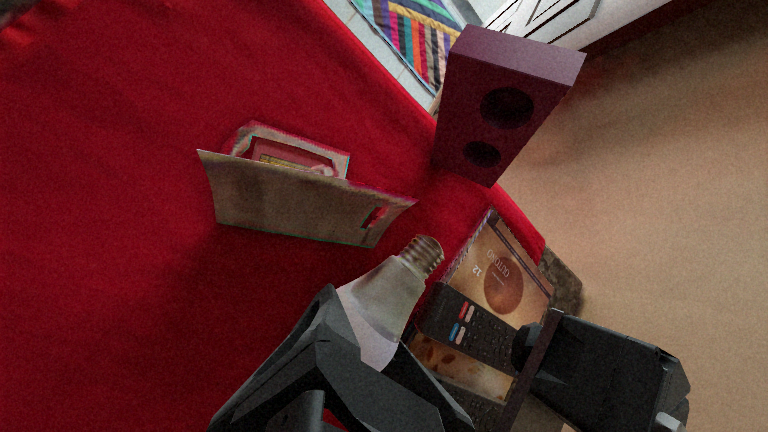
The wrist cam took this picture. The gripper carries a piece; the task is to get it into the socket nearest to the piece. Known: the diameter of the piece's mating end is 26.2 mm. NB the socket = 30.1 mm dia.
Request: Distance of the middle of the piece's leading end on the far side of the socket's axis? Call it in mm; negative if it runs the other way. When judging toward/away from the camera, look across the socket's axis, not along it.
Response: 0
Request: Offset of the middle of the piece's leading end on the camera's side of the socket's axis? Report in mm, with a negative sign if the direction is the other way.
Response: 0
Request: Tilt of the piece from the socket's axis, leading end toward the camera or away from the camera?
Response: Toward
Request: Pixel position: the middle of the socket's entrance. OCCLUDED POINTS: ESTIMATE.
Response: x=480, y=155
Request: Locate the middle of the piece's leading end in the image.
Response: x=435, y=240
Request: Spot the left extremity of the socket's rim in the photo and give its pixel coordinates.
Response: x=463, y=148
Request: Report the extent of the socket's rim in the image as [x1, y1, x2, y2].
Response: [462, 141, 501, 167]
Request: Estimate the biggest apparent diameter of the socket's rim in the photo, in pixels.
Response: 40 px
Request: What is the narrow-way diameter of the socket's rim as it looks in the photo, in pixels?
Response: 25 px
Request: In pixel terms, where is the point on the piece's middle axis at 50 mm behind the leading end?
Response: x=387, y=293
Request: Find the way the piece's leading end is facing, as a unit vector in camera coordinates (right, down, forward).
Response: [0.68, -0.72, 0.09]
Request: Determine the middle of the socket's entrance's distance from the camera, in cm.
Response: 19.9 cm
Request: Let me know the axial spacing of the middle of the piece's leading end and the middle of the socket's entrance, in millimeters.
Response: 80 mm
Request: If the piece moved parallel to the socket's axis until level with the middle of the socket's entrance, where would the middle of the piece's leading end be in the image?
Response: x=480, y=155
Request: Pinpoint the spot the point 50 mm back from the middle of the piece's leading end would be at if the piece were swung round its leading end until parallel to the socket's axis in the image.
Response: x=401, y=305
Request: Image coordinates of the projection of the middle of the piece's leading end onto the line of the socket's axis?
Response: x=435, y=240
